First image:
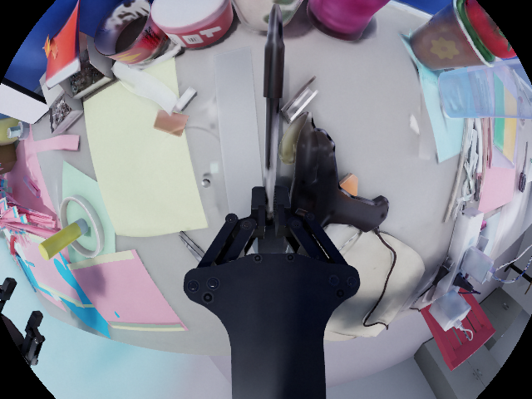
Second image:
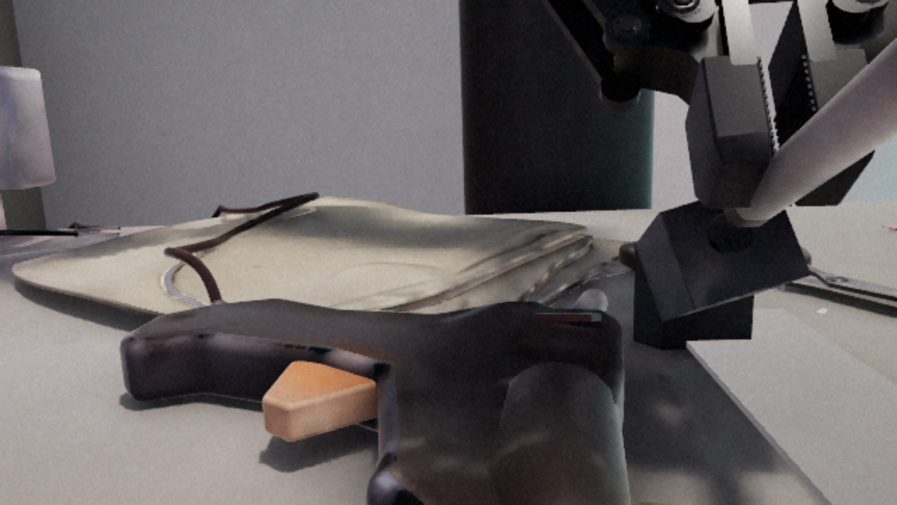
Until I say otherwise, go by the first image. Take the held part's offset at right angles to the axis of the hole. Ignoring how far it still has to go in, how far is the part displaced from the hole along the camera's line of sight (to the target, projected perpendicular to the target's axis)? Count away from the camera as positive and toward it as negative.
-3 mm
